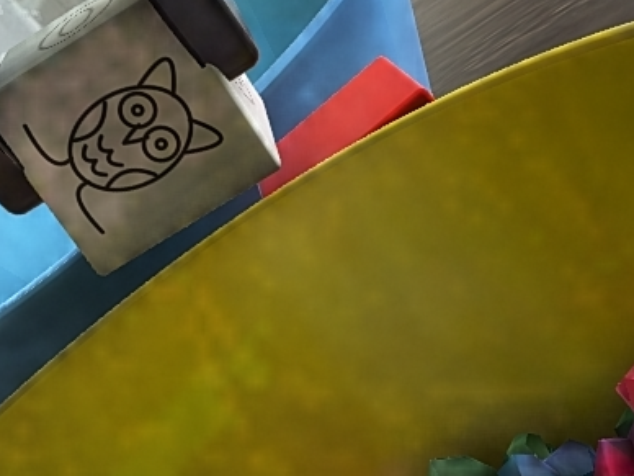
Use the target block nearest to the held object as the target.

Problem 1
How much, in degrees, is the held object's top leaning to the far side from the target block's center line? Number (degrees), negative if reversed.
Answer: -5
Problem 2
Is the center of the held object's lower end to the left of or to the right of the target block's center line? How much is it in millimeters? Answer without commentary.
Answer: Left, 21.2 mm
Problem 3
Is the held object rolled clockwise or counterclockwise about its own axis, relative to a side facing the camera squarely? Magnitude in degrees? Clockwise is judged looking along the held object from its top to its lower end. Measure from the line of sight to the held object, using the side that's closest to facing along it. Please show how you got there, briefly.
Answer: Across its lower end, its midline runs from (106, 236) to (274, 133)
Square to the camera, that would run from (106, 243) to (270, 128)
So it's rolled about 11° clockwise
Answer: Clockwise, 11 degrees
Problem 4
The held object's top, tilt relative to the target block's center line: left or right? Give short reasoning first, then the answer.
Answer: Lower end at (189, 185)
20 mm back along its center line: (114, 77)
If it were straight, that would be at (98, 86)
The difference has a component of 19.0 px right
At about 6.93 px/mm, that's 19.0 / 6.93 = 2.7 mm
Its top leans asin(2.7 / 20) = 8° that way, so its lower end points left
Answer: Right
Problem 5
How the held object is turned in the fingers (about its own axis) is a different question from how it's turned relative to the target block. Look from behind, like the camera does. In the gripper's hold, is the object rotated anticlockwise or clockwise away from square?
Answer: It's rotated anticlockwise by 2 degrees.
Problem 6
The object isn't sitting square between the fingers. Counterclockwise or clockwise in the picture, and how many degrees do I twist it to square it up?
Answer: Clockwise, 2°
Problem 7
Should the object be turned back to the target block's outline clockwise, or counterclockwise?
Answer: counterclockwise
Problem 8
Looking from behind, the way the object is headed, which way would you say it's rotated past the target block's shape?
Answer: Clockwise.
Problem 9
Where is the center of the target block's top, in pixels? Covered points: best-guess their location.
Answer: (328, 129)
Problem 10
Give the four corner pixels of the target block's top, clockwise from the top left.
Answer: (248, 165), (381, 52), (424, 85), (265, 219)
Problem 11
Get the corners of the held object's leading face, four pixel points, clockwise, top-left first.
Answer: (111, 198), (265, 104), (284, 169), (100, 281)
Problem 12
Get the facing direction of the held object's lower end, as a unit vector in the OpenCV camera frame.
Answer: [0.54, 0.80, 0.26]
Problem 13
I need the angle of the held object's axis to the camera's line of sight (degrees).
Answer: 72 degrees
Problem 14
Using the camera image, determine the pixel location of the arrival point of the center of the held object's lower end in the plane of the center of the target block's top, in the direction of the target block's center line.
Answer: (226, 225)
